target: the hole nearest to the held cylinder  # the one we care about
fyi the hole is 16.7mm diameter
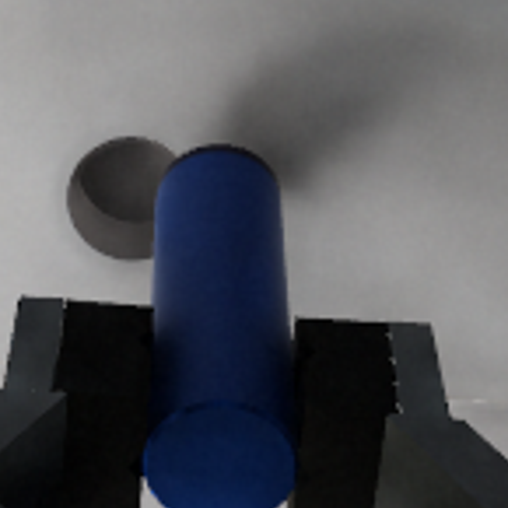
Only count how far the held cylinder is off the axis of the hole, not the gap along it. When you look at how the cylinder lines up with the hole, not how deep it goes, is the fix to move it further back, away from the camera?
Yes

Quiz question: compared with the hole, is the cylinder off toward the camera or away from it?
Toward it

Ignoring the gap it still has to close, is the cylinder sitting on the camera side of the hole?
Yes

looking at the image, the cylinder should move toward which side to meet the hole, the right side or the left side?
the left side

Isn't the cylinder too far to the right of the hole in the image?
Yes

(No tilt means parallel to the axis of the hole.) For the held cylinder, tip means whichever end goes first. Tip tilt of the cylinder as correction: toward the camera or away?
As correction, the tip should be tilted 13° away from the camera.
